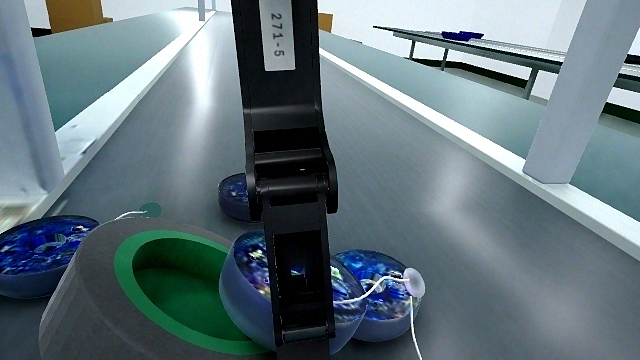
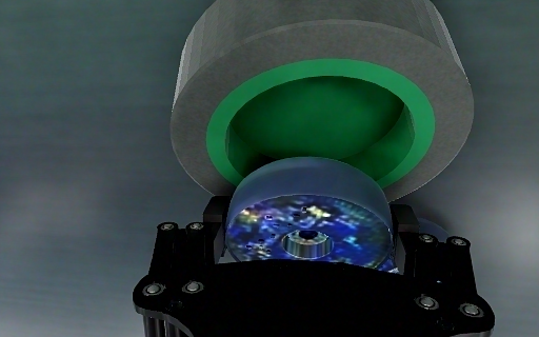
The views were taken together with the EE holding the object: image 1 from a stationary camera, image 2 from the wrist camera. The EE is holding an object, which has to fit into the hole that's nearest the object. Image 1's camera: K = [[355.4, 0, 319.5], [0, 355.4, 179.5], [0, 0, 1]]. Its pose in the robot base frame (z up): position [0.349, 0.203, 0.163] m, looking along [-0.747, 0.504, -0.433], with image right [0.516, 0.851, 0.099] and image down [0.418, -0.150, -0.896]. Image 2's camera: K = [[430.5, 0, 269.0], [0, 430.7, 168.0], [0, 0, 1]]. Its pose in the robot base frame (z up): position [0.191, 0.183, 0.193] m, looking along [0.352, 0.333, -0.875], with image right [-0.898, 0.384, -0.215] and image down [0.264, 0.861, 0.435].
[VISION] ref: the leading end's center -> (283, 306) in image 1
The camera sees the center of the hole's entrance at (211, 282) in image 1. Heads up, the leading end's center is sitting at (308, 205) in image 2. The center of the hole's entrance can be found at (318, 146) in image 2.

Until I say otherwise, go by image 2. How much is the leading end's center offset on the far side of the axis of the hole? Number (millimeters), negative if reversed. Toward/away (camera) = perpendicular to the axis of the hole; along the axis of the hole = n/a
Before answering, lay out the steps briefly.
Image 2: leading end at (308, 205), hole at (318, 146)
Image 1: leading end at (283, 306), hole at (211, 282)
Let g be the gap along the axis, d the offset away from image 2's camera, and s the offset to the right in image 2
s ≈ -5.6 mm
In image 2 it looks 23.9 mm out along the axis: 0.78 g + 0.62 d + 0.01 s = 23.9
In image 1 it looks 33.5 mm across the axis (right is positive): 0.96 d - 0.27 s = 33.5
Solving: g = 4.2 mm, d = 33.3 mm
Answer: 33.3
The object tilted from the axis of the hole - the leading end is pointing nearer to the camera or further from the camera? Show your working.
Leading end at (308, 205)
20 mm back along its center line: (307, 246)
If it were straight, that would be at (311, 249)
The difference has a component of 2.9 px nearer to the camera
At about 1.12 px/mm, that's 2.9 / 1.12 = 2.6 mm
Its back end leans asin(2.6 / 20) = 7° that way, so its leading end points further from the camera
Answer: Further
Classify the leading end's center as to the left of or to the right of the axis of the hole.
Left
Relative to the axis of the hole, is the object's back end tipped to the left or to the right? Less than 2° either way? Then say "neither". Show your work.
Leading end at (308, 205)
20 mm back along its center line: (307, 246)
If it were straight, that would be at (311, 249)
The difference has a component of 3.9 px to the left
At about 2.58 px/mm, that's 3.9 / 2.58 = 1.5 mm
Its back end leans asin(1.5 / 20) = 4° that way, so its leading end points to the right
Answer: Left
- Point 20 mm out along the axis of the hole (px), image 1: (234, 245)
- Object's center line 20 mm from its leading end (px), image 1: (301, 270)
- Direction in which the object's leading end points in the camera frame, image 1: [-0.43, 0.87, 0.23]
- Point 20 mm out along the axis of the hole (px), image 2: (322, 193)
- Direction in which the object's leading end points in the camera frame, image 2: [0.08, -0.73, 0.68]
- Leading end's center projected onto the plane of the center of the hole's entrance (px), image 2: (308, 196)
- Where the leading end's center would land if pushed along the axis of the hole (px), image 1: (279, 313)
